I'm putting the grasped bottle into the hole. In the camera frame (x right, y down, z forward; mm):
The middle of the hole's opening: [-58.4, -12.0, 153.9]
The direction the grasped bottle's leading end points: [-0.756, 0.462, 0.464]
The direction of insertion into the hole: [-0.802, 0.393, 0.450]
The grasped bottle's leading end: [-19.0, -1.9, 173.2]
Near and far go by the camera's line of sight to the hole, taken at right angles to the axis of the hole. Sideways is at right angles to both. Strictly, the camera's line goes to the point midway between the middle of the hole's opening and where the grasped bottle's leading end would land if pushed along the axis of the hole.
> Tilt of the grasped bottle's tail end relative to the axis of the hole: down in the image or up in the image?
up

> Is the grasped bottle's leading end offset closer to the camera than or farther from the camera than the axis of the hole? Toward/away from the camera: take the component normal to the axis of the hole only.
farther

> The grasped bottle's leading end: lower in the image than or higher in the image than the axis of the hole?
lower
